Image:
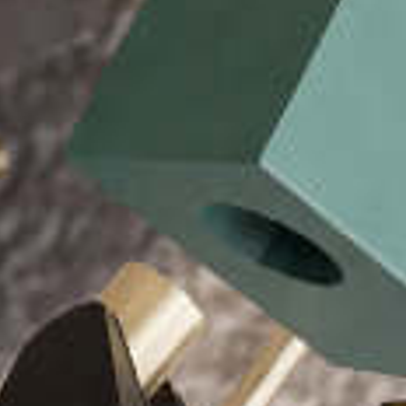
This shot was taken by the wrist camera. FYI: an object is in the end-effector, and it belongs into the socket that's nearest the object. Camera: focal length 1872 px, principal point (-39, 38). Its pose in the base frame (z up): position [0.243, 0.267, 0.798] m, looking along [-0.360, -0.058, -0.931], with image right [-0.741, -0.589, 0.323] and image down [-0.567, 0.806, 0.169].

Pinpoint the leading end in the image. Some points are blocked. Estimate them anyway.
(165, 296)
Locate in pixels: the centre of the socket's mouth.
(270, 244)
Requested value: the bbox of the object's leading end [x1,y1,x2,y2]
[125, 261, 206, 331]
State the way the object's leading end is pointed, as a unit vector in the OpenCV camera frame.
[0.65, -0.69, 0.30]
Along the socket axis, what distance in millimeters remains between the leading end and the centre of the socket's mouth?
11.2 mm
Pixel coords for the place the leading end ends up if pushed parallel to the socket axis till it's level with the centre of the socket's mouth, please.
(225, 180)
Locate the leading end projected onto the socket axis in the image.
(215, 355)
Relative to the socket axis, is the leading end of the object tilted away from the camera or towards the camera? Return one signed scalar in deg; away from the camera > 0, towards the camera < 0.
2
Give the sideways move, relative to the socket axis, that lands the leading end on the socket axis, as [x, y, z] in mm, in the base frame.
[-10.6, 1.5, -5.4]
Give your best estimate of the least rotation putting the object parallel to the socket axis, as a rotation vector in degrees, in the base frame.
[5, -3, 11]
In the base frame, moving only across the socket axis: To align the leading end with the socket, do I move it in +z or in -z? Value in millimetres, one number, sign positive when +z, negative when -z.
-5.4
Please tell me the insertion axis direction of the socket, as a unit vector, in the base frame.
[0.00, -0.96, -0.27]
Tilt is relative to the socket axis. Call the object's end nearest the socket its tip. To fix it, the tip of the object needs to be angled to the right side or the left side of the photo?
It needs to be angled to the left side.
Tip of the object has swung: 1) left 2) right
2
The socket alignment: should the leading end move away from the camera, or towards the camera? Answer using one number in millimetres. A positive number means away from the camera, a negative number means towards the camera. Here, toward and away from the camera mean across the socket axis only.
10.5
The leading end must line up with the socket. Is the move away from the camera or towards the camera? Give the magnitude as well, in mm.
10.5 mm away
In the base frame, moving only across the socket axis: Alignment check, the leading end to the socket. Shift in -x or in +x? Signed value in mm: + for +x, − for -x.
-10.6
